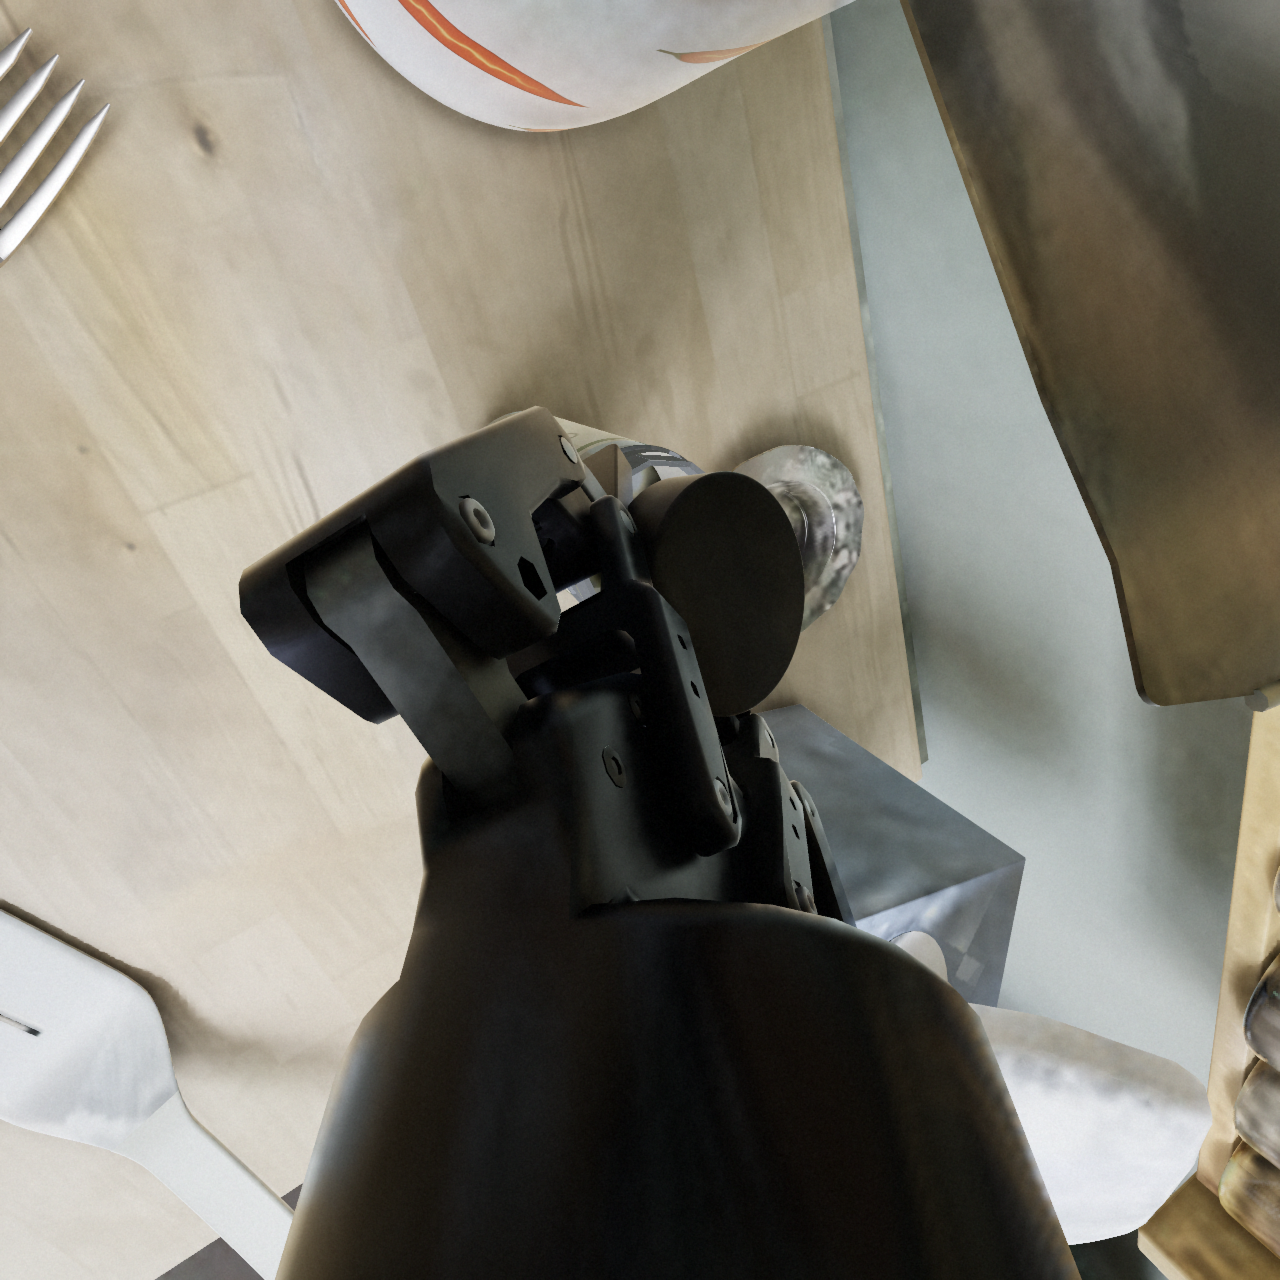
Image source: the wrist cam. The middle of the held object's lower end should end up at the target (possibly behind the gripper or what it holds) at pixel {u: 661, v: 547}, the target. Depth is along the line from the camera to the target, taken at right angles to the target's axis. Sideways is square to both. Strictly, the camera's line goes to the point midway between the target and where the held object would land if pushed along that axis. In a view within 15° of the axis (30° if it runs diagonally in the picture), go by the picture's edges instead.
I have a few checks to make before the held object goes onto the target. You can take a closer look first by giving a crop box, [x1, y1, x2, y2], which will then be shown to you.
[410, 360, 900, 850]
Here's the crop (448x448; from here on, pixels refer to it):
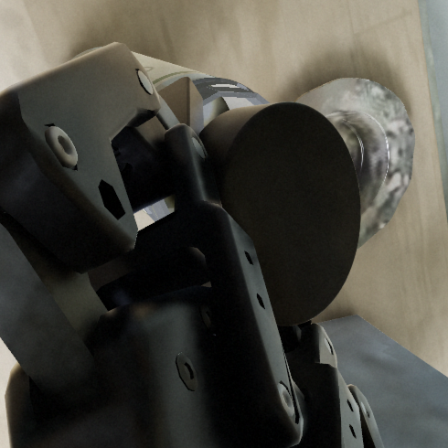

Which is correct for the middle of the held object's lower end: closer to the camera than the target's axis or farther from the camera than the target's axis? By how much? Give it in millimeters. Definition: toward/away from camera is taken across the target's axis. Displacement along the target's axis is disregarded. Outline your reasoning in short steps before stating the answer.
Leading end at (253, 214), target at (230, 171)
Gap along the axis ≈ 28.4 mm
Pushed straight on, it lands at (202, 184)
Its miss has a component of 18.4 px closer to the camera
Scale that way ≈ 3.15 px/mm
Offset = 18.4 / 3.15 = 5.8 mm
So: 5.8 mm closer

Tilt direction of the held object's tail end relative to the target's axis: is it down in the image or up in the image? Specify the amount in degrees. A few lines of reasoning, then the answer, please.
Leading end at (253, 214)
10 mm back along its center line: (285, 214)
If it were straight, that would be at (274, 227)
The difference has a component of 16.1 px up in the image
At about 4.41 px/mm, that's 16.1 / 4.41 = 3.7 mm
Its tail end leans asin(3.7 / 10) = 22° that way, so its leading end points down in the image
So: 22 degrees up

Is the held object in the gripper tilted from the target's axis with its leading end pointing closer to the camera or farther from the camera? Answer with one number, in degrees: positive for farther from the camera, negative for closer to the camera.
-9

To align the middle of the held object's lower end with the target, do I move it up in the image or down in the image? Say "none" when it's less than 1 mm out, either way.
Up

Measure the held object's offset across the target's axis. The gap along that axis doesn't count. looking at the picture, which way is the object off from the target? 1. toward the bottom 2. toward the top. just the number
1
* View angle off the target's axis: 31 degrees
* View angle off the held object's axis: 47 degrees
